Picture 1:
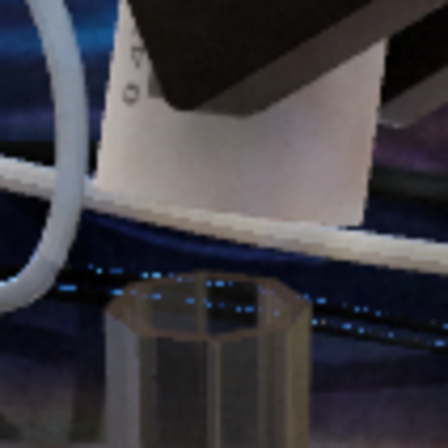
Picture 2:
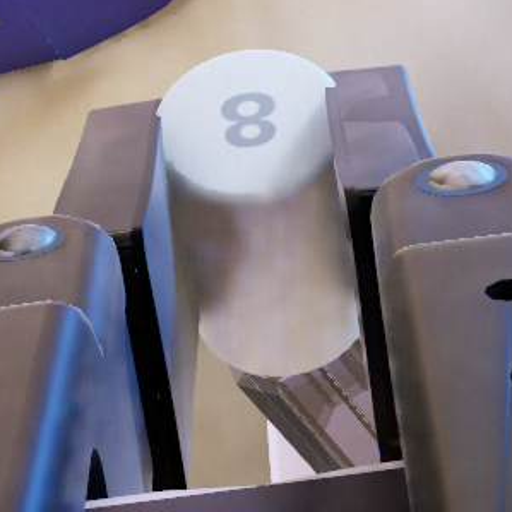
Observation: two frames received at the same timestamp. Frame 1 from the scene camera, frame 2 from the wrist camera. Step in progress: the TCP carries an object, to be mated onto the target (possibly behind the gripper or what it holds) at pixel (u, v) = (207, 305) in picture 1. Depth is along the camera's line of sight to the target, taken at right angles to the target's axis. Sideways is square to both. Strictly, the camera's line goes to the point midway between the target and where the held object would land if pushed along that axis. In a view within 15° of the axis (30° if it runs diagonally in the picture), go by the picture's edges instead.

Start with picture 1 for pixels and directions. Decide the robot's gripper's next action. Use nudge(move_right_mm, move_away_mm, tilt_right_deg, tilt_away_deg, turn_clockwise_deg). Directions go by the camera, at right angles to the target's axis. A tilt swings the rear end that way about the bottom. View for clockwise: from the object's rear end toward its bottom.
nudge(-1.3, -2.2, -8, -15, 0)
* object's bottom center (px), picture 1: [228, 205]
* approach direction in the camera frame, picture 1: [0.00, 0.91, 0.41]
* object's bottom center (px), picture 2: [282, 297]
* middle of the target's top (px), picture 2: [282, 333]
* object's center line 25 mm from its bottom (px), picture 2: [252, 138]
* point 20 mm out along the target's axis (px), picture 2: [198, 233]
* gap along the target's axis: 6 mm
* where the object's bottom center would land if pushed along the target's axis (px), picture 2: [305, 326]
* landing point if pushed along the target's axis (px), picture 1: [228, 293]
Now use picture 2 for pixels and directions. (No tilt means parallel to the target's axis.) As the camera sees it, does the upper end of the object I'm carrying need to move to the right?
No
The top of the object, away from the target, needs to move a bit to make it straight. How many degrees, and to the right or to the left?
16° to the left
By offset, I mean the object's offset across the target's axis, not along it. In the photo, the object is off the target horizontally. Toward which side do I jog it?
The left side
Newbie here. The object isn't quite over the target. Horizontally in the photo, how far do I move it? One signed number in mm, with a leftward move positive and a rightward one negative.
+2 mm
